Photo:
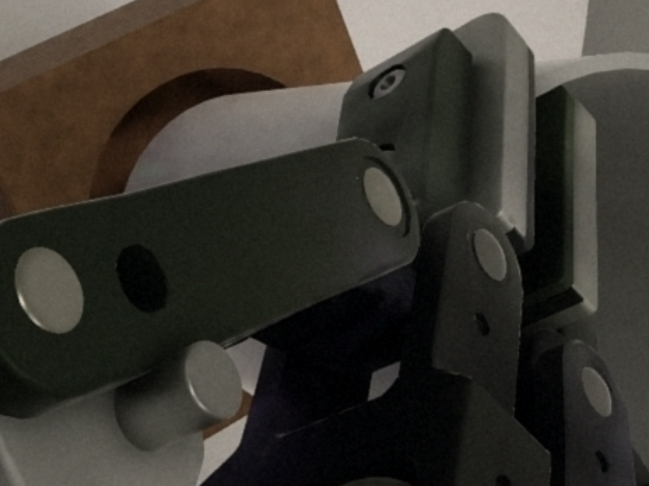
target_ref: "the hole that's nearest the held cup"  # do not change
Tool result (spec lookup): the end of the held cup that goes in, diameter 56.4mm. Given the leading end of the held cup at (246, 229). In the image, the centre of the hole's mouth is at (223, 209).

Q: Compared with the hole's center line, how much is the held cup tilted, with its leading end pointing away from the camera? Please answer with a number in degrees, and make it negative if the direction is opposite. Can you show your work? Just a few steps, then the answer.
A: If it were straight, the held cup would be seen about 26° from end-on
It's seen about 26° from end-on
Its back end leans 26 - 26 = 0°
Answer: 0
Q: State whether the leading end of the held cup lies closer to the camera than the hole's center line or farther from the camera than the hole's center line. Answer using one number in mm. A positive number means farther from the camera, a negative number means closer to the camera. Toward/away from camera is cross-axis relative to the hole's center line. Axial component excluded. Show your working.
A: Leading end at (246, 229), hole at (223, 209)
Gap along the axis ≈ 20.2 mm
Pushed straight in, it lands at (204, 219)
Its miss has a component of 16.5 px closer to the camera
Scale that way ≈ 4.5 px/mm
Offset = 16.5 / 4.5 = 3.7 mm
Answer: -3.7
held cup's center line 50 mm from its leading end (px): (377, 260)
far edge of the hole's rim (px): (343, 236)
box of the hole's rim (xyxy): [88, 68, 346, 348]
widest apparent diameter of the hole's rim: 282 px
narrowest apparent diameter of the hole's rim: 256 px
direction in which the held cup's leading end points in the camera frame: [-0.46, -0.09, 0.89]
